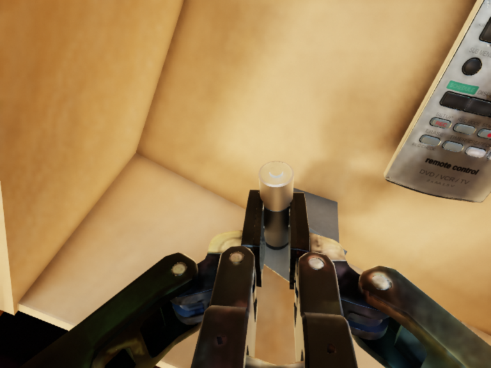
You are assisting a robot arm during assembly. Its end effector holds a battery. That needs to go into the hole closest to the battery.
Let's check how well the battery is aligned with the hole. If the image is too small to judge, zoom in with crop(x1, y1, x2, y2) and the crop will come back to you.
crop(220, 170, 360, 310)
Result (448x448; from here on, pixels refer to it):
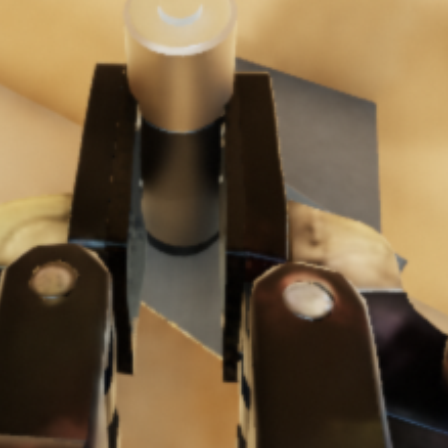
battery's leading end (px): x=182, y=208
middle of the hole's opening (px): x=180, y=208
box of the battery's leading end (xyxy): [138, 170, 226, 247]
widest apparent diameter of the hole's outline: 94 px
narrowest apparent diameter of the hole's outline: 92 px
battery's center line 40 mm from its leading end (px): x=180, y=50
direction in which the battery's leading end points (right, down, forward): [0.08, 0.64, 0.76]

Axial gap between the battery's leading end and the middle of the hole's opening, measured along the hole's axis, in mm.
Can't tell exactly when looking along the axis: probably 0 to 17 mm. A look from the side would help.
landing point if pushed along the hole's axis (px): x=182, y=210

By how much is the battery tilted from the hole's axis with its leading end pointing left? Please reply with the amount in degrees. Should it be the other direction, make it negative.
+1

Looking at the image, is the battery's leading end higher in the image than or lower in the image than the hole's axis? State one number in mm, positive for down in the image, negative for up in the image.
+0.3

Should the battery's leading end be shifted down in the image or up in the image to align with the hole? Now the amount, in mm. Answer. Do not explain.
up, 0.3 mm

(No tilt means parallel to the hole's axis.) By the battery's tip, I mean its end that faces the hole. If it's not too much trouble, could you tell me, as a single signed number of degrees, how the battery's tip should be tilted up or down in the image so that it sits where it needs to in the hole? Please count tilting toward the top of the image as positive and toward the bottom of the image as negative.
+23°
